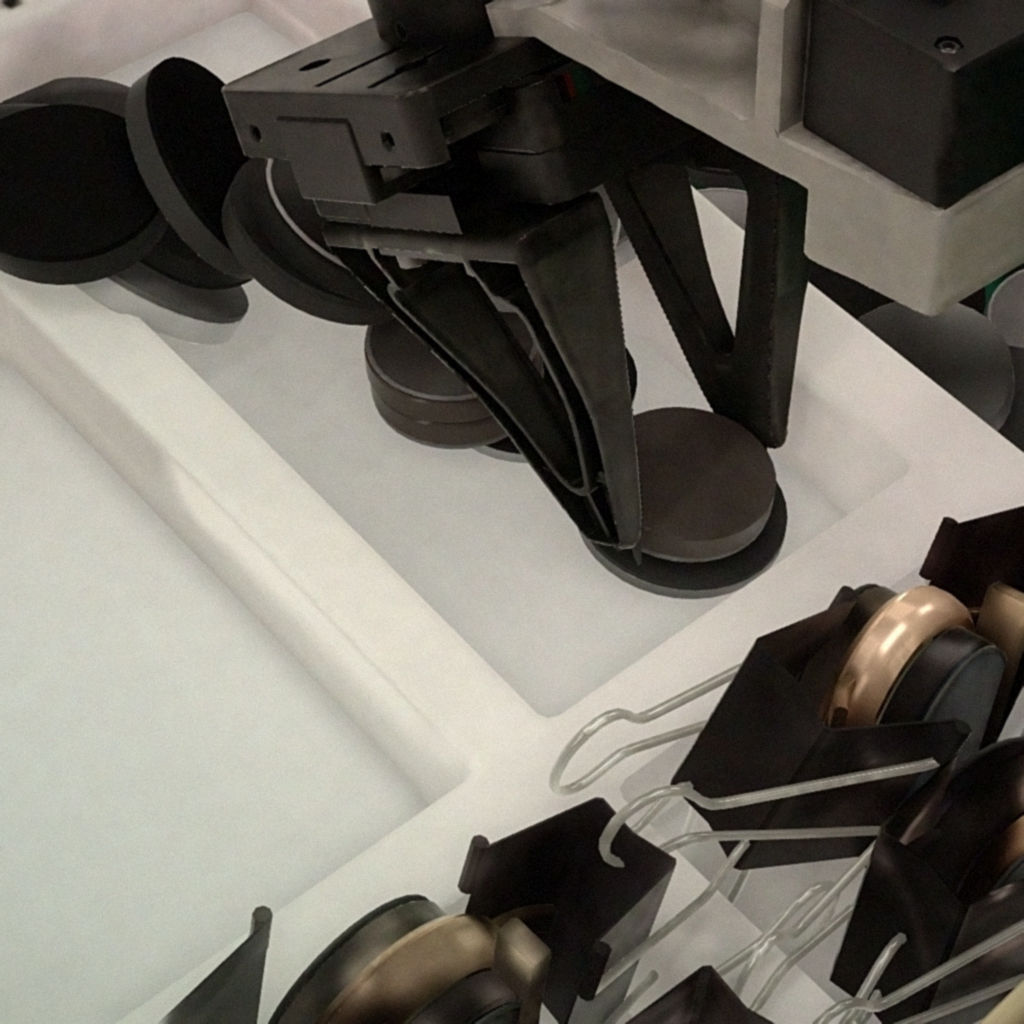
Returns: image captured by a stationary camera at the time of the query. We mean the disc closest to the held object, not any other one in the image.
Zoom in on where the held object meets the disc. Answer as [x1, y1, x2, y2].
[460, 260, 910, 710]
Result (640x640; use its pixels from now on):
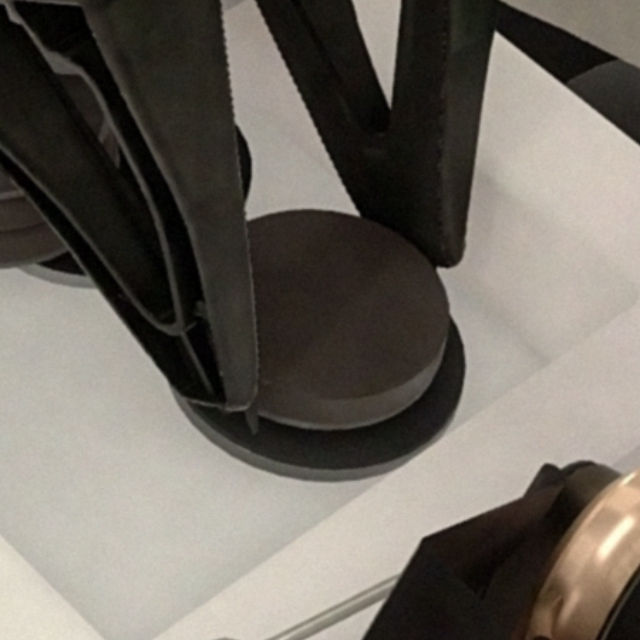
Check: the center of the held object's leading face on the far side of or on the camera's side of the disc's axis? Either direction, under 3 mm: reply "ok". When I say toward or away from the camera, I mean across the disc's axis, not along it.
ok
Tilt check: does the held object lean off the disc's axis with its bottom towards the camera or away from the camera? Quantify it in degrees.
Towards, 1 deg
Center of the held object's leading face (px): (316, 334)
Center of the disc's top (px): (314, 348)
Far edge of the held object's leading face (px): (330, 245)
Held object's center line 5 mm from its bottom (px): (320, 310)
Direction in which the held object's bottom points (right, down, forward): [-0.07, 0.66, 0.75]
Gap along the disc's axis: 2.6 mm
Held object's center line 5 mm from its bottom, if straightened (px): (319, 310)
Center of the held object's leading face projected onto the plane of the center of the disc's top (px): (314, 347)
